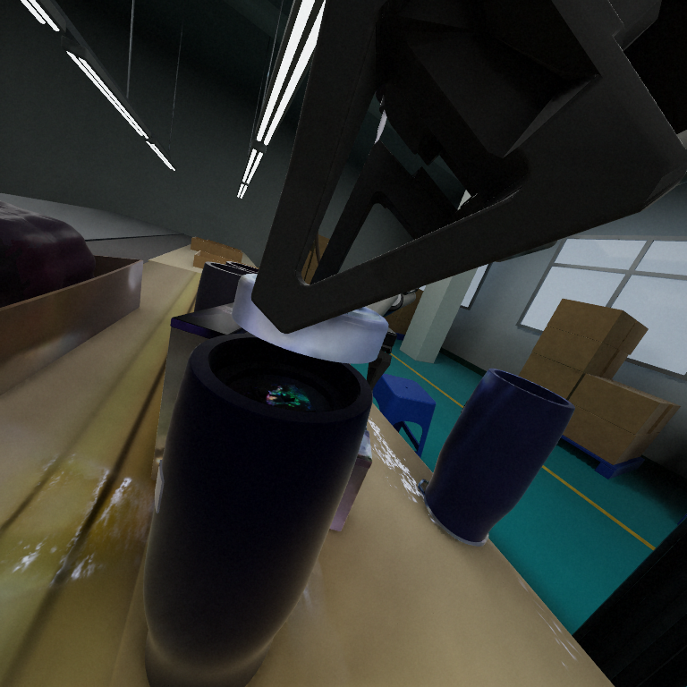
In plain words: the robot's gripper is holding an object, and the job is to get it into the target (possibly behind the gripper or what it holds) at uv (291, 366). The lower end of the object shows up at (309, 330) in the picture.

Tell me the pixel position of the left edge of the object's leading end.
(236, 308)
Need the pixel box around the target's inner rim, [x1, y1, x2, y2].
[208, 337, 360, 412]
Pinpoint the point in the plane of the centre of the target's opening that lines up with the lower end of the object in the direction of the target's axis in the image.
(298, 366)
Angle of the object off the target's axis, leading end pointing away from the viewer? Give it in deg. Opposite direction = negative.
-1
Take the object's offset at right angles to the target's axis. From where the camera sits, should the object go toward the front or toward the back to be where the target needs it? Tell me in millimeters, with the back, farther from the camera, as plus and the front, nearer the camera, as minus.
-2 mm
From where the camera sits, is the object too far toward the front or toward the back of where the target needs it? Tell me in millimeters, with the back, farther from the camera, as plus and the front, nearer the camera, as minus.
+2 mm
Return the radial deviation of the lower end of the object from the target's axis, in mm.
4 mm
